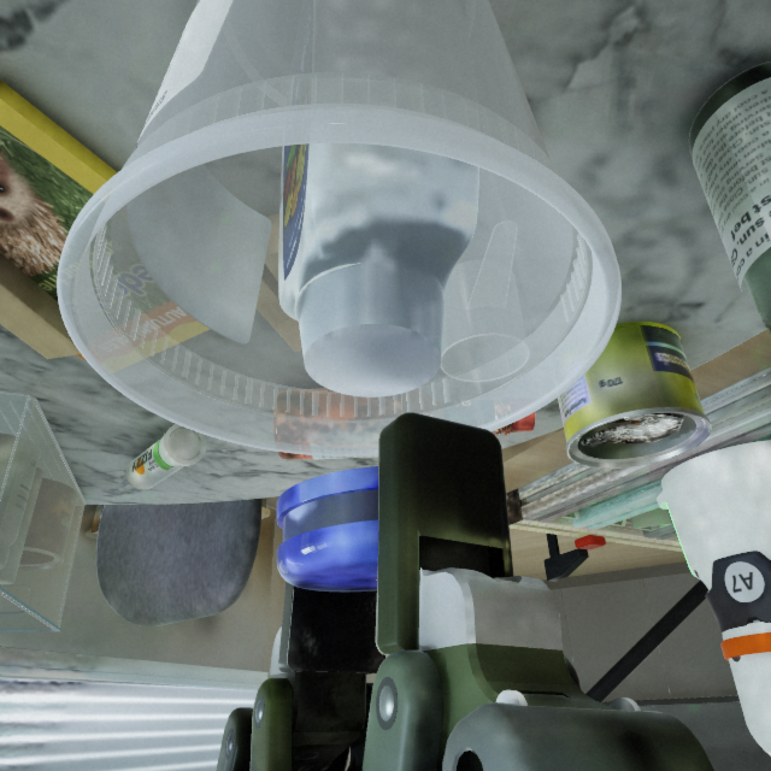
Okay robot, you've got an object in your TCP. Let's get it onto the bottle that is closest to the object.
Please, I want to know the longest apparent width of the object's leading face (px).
201 px

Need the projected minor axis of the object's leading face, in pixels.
57 px

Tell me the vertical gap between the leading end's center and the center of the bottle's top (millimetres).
30.0 mm

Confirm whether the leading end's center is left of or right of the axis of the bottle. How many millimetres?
right, 0.4 mm

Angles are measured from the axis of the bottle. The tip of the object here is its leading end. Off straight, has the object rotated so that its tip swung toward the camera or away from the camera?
Toward the camera

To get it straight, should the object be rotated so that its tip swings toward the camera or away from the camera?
Away from the camera

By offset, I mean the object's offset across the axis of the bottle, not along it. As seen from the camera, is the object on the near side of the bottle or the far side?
far

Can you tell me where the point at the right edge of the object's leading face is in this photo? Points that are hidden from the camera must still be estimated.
(477,491)

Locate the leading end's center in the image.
(378,498)

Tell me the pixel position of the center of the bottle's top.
(373,364)

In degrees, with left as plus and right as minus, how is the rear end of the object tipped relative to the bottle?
-3°

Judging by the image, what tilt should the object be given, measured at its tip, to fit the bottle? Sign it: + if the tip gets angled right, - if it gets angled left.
3°

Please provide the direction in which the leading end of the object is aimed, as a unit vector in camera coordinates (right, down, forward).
[-0.08, -0.89, 0.45]

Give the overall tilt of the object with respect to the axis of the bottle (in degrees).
4°
